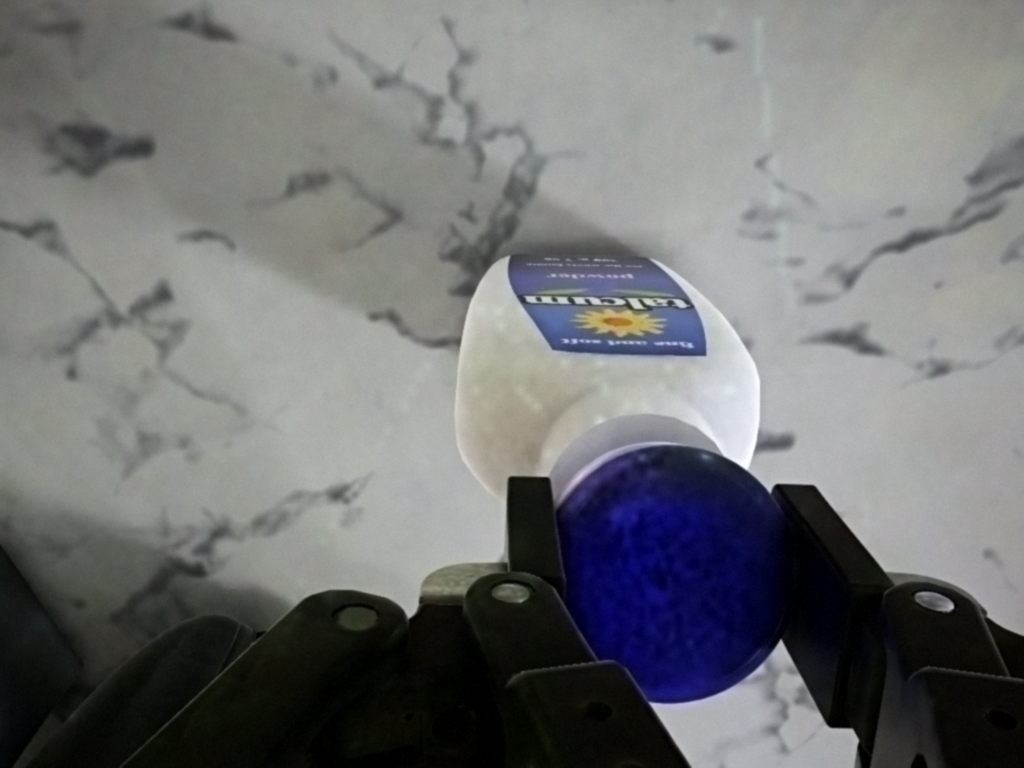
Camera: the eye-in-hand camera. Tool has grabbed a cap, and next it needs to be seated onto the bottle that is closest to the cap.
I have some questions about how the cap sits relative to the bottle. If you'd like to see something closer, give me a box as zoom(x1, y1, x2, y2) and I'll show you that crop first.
zoom(470, 320, 880, 730)
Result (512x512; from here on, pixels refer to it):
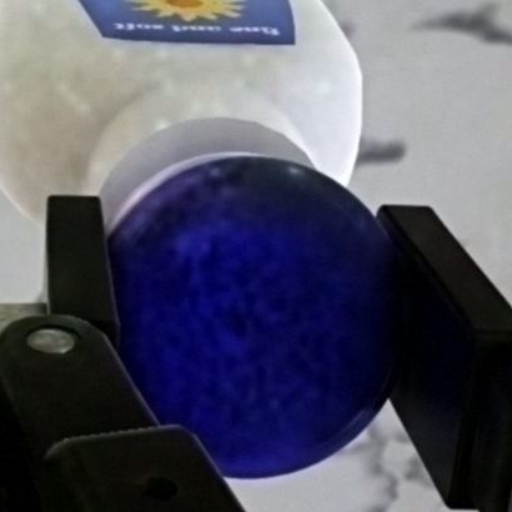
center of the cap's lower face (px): (231, 300)
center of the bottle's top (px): (211, 231)
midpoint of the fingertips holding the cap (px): (231, 261)
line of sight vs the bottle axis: 26.4°
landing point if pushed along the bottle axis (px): (209, 234)
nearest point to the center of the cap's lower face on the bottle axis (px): (233, 296)
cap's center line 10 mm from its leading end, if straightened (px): (244, 337)
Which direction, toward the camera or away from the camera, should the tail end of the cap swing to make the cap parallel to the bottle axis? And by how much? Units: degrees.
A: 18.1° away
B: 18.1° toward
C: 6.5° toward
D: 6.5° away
A
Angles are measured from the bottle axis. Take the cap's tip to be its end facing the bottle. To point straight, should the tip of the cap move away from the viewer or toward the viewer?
toward
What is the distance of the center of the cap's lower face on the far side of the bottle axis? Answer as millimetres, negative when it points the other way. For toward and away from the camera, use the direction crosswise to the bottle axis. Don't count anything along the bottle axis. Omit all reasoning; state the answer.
0.5
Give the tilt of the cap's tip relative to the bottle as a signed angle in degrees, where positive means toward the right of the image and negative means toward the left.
-7.2°
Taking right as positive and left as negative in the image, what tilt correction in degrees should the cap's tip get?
7.2°
